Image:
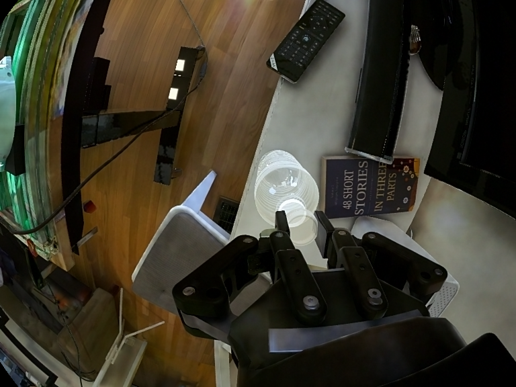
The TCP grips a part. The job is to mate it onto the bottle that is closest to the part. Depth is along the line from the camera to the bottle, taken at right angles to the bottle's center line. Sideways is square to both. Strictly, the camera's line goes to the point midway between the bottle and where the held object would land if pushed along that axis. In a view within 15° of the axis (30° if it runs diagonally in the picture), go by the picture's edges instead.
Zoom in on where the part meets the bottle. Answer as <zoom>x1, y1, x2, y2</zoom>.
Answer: <zoom>240, 180, 340, 280</zoom>
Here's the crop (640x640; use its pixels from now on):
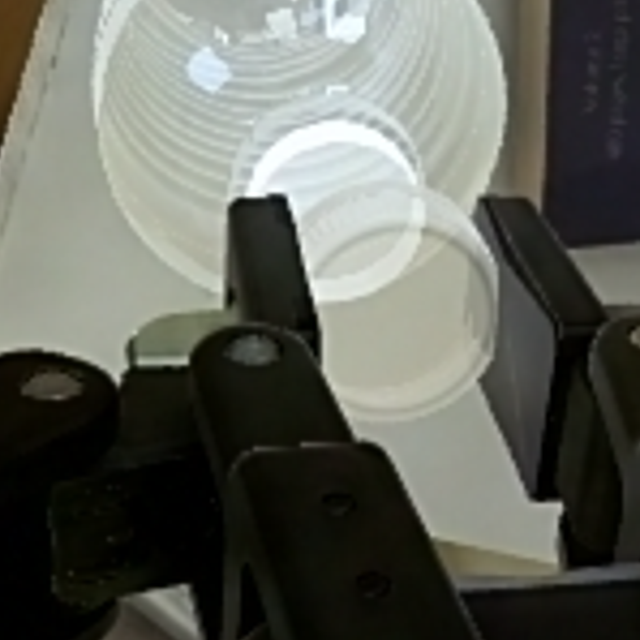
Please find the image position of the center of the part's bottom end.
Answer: (379, 288)
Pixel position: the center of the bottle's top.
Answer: (337, 223)
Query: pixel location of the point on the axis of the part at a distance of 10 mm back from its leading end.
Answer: (394, 318)
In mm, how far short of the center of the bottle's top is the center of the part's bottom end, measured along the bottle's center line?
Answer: 3.4 mm
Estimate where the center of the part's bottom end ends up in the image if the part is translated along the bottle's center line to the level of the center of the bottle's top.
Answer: (375, 276)
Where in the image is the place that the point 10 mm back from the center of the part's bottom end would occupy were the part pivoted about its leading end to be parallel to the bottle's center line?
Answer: (392, 326)
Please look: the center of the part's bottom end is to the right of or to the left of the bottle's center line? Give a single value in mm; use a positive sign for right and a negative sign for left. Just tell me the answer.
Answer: 2.5
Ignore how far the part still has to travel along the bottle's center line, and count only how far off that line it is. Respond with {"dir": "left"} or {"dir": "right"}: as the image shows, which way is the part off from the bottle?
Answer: {"dir": "right"}
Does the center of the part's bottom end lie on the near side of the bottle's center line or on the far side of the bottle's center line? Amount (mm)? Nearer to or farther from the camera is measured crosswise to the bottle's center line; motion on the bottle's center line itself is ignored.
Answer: 8.6 mm to the far side
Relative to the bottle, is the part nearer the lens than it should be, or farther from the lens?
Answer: Farther
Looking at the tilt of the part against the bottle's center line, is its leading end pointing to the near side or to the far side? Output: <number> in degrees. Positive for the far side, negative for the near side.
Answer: 5
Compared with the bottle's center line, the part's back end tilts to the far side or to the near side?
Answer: near side
